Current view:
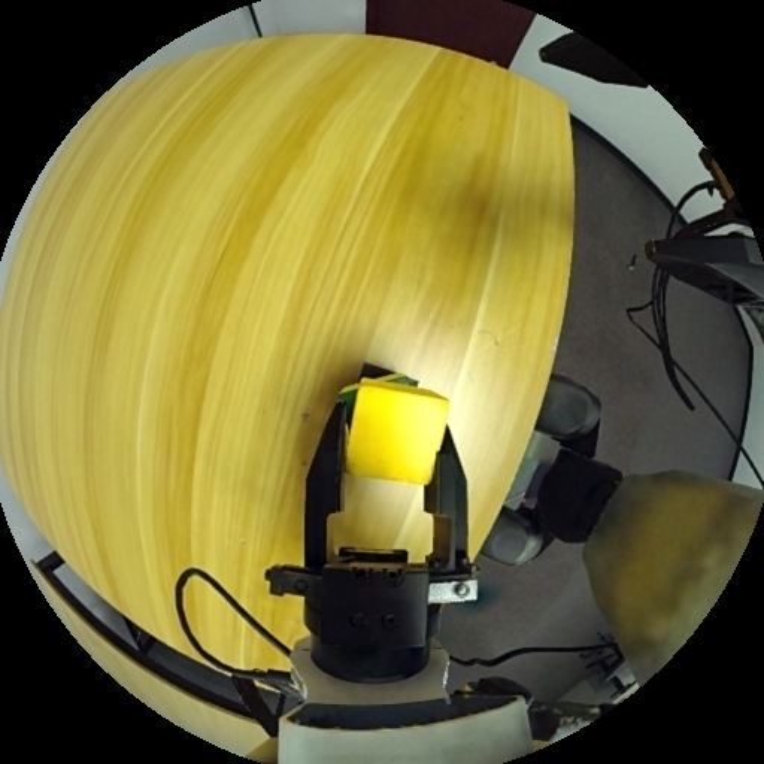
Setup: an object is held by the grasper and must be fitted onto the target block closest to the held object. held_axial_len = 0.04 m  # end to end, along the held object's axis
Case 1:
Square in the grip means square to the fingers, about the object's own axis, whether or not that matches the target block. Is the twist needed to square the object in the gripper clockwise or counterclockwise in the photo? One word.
counterclockwise

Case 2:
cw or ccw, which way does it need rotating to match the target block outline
ccw

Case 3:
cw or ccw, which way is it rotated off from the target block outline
cw

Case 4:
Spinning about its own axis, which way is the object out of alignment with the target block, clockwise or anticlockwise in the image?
It's out clockwise.

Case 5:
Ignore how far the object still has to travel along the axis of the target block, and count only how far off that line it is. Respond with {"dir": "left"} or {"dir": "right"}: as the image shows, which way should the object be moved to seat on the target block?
{"dir": "left"}

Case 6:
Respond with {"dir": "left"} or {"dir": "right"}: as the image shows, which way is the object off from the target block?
{"dir": "right"}
